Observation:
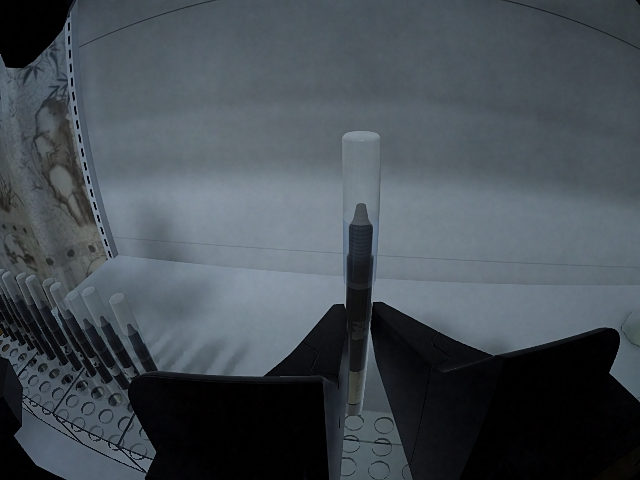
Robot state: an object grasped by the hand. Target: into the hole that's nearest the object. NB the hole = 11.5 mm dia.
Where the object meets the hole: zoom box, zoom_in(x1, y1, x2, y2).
zoom_in(290, 360, 400, 470)
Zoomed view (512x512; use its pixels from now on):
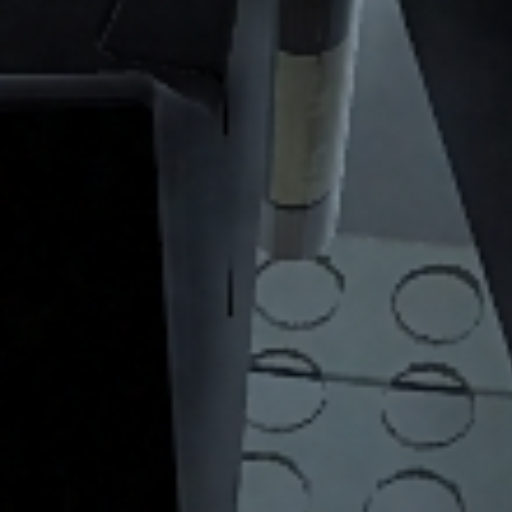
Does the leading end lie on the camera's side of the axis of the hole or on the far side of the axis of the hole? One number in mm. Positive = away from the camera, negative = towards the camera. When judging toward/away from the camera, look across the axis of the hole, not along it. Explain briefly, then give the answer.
Leading end at (291, 228), hole at (279, 387)
Gap along the axis ≈ 34.2 mm
Pushed straight in, it lands at (280, 360)
Its miss has a component of 27.6 px away from the camera
Scale that way ≈ 6.74 px/mm
Offset = 27.6 / 6.74 = 4.1 mm
Answer: +4.1
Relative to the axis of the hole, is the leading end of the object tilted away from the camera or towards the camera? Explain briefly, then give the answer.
If it were straight, the object would be seen about 31° from end-on
It's seen about 28° from end-on
Its top leans 31 - 28 = 3° towards the camera, so its leading end points away from the camera
Answer: away
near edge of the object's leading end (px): (288, 266)
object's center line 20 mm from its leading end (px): (297, 137)
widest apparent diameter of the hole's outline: 93 px
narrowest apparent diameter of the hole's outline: 79 px
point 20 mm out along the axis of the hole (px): (285, 317)
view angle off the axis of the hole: 25°
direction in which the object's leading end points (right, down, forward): [0.05, 0.85, 0.52]
